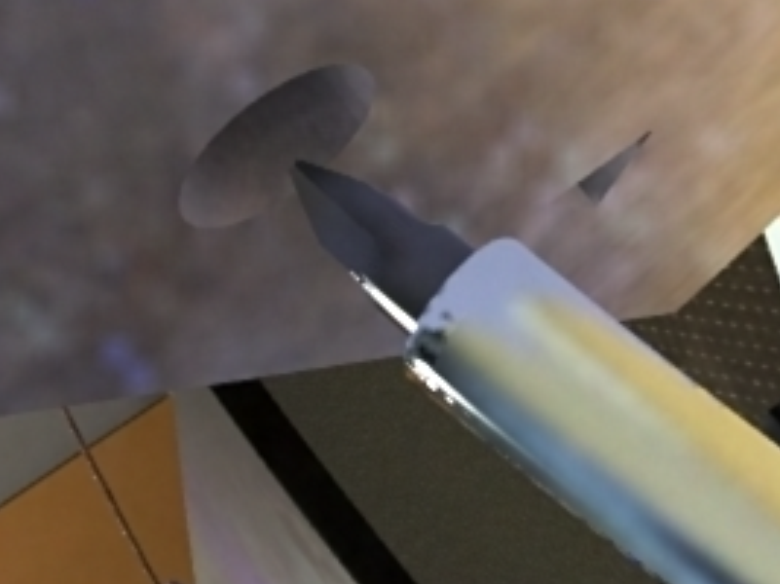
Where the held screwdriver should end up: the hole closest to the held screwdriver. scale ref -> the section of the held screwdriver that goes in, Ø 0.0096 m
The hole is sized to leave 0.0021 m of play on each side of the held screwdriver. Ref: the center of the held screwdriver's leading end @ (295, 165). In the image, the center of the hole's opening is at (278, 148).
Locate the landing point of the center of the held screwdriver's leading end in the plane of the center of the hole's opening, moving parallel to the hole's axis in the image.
(280, 144)
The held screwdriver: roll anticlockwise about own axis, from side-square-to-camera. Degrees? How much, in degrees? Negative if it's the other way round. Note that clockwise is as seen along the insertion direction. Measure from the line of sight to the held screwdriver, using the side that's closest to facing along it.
8
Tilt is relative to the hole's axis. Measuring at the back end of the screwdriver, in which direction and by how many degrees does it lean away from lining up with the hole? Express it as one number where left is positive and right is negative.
-12°
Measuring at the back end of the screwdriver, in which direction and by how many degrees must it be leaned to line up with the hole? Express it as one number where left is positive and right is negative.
+12°
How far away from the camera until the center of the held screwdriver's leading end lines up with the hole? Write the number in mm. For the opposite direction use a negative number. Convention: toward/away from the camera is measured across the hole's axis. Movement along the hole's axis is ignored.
0.3
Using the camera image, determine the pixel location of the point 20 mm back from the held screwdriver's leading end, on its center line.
(559, 388)
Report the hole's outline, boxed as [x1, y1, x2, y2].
[178, 64, 374, 228]
